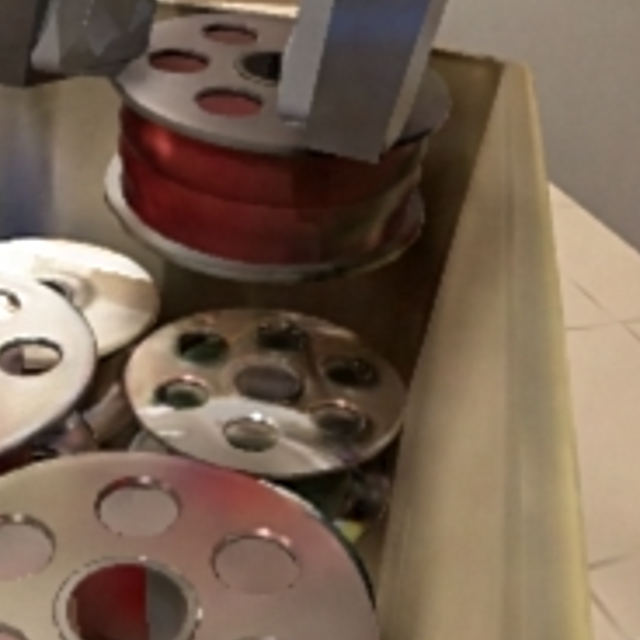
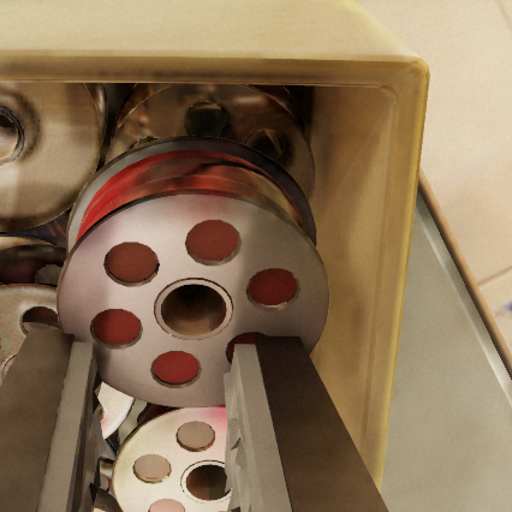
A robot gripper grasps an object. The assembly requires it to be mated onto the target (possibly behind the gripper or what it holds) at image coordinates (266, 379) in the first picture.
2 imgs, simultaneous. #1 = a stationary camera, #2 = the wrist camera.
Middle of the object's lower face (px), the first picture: x=264, y=192
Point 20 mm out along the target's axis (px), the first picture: x=289, y=172
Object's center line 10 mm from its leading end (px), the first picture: x=279, y=80
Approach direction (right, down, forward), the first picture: [-0.22, 0.84, 0.50]
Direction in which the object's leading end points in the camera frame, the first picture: [-0.24, 0.77, 0.59]
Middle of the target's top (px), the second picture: x=209, y=183
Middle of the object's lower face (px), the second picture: x=191, y=245
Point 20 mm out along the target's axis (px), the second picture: x=210, y=262
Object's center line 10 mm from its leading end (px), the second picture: x=193, y=303
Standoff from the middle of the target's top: 18 mm
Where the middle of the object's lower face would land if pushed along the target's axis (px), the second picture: x=193, y=178
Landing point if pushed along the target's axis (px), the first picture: x=247, y=370
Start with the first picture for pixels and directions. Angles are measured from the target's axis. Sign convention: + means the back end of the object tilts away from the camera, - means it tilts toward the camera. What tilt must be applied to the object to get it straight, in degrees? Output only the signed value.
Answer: +6.3
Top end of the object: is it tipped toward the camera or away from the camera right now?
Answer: toward
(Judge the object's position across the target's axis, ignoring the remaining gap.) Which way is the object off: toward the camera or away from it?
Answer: Away from the camera, 1 mm.
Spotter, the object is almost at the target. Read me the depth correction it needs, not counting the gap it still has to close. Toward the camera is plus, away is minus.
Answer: +1 mm
